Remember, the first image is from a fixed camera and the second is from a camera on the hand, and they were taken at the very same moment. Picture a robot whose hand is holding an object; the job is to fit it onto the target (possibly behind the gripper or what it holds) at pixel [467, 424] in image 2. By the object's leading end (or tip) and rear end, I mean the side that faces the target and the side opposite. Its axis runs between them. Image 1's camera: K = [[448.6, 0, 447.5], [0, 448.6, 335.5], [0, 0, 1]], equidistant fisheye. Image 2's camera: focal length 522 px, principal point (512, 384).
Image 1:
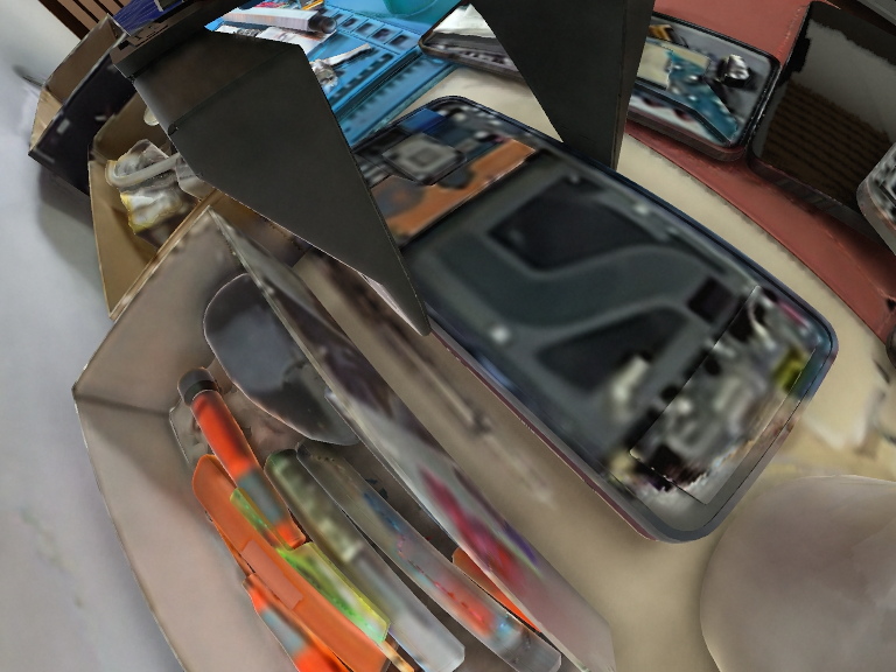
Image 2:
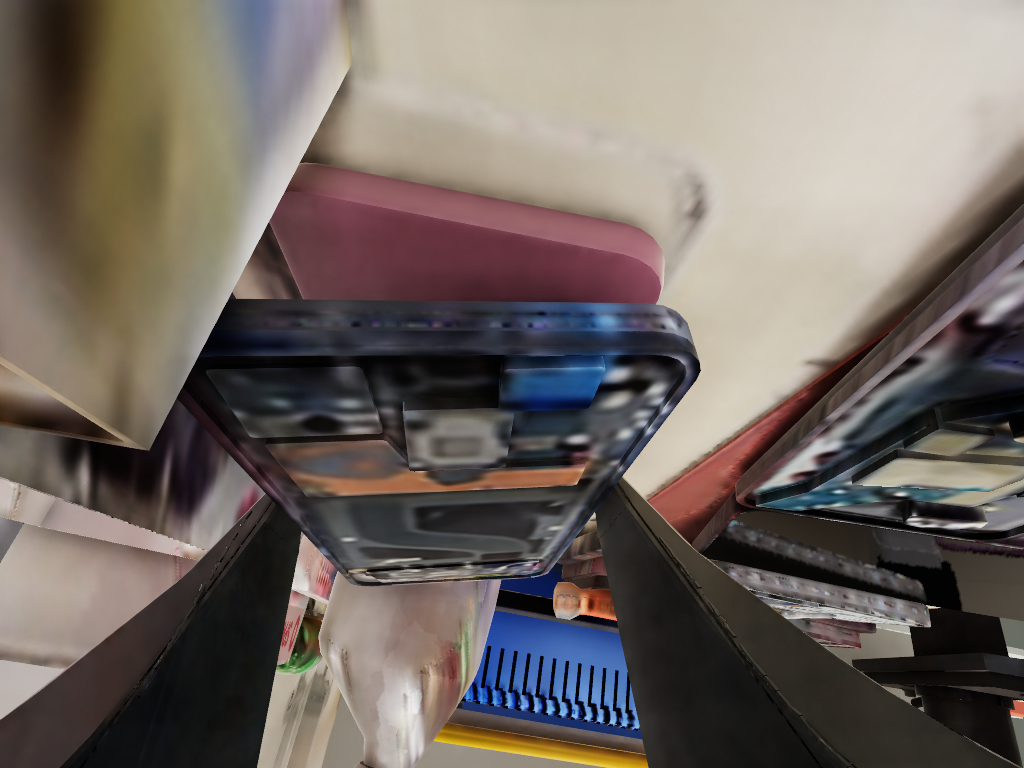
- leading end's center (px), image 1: (540, 255)
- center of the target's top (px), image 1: (559, 298)
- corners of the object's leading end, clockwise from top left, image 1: (298, 202), (451, 106), (830, 349), (686, 573)
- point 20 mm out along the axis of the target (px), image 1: (554, 271)
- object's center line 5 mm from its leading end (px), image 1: (540, 243)
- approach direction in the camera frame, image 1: [0.29, 0.30, 0.91]
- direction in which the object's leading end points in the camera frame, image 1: [0.15, 0.50, 0.85]
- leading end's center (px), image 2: (450, 495)
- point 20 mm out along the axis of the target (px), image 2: (452, 489)
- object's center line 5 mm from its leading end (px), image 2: (450, 513)
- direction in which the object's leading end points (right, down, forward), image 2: [-0.08, -0.86, 0.50]
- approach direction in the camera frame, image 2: [0.16, -0.87, 0.47]
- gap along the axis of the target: 22.9 mm
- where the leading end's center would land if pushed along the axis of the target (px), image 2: (467, 416)
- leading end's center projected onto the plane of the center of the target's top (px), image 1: (547, 288)
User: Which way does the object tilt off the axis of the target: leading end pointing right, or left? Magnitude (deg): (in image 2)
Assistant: left, 13.4°
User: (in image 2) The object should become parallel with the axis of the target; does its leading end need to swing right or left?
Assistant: right
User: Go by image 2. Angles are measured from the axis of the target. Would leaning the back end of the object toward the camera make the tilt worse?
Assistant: Yes
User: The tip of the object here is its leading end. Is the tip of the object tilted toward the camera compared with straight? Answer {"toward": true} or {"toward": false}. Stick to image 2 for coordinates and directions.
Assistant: {"toward": false}
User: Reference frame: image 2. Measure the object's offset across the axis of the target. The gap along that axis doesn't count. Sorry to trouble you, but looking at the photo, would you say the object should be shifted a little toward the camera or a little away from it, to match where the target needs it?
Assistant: away
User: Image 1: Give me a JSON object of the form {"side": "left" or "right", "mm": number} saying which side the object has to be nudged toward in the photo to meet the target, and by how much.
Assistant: {"side": "right", "mm": 3.2}
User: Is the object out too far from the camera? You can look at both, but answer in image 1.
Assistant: Yes
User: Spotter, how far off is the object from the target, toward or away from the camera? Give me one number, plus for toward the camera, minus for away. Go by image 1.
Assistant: -4.1 mm
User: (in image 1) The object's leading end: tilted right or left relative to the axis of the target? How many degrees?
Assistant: left, 8.4°
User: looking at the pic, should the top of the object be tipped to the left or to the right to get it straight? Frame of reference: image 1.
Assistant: left
